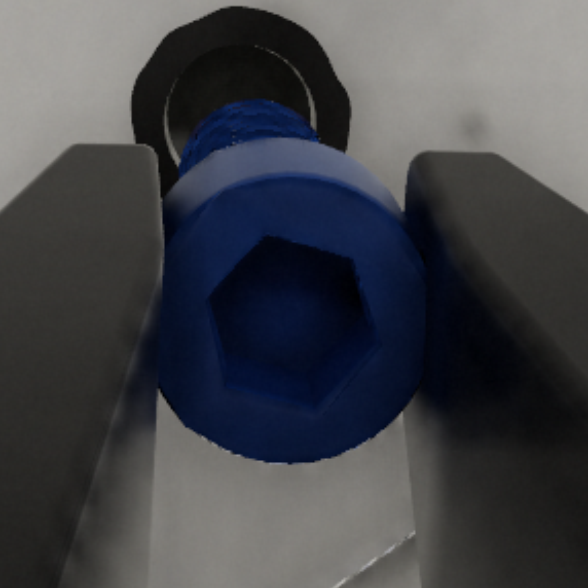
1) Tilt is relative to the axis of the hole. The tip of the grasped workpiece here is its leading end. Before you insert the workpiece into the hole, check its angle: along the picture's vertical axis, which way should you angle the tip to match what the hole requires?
Down
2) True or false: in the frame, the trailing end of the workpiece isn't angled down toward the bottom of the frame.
False
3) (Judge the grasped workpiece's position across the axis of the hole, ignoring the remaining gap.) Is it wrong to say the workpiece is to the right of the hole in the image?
No
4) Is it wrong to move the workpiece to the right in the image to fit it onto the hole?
Yes
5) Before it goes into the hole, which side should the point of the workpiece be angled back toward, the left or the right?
It should be angled back toward the right.
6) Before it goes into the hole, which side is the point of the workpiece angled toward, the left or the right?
It's angled toward the left.
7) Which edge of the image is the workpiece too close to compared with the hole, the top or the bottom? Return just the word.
bottom
